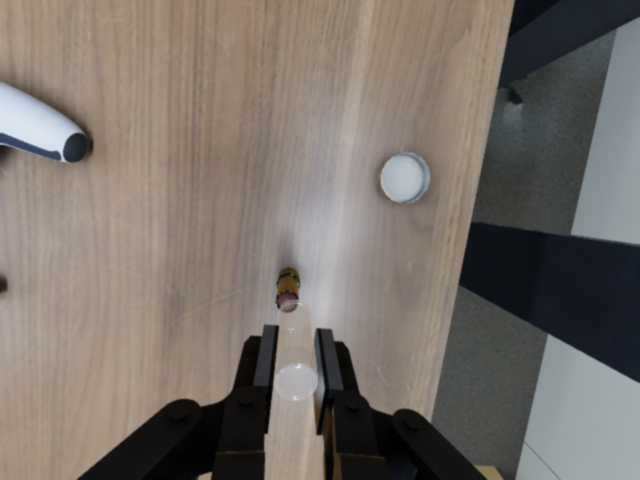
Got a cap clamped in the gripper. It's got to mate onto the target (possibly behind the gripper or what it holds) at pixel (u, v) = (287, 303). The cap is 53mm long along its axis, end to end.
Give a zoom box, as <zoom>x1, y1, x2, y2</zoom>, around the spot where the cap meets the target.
<zoom>230, 260, 330, 360</zoom>
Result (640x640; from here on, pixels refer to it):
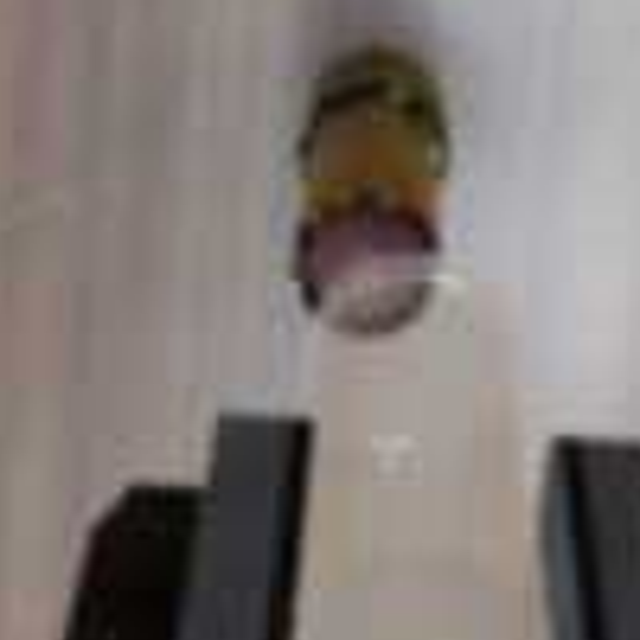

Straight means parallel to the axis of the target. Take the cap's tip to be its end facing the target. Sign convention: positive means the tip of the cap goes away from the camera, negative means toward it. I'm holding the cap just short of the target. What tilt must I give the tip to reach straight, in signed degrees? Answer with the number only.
8

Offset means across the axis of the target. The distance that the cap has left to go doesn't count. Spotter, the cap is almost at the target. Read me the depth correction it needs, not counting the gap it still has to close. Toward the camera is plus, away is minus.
-2.9 mm

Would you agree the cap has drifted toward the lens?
Yes

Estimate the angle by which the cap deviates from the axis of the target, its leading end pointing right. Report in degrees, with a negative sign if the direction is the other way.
-1
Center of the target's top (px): (365, 277)
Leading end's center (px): (411, 351)
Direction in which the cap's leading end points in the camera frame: [-0.09, -0.28, 0.96]
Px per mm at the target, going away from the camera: 9.8
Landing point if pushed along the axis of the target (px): (411, 249)
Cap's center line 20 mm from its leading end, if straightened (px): (412, 450)
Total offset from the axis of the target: 5.3 mm
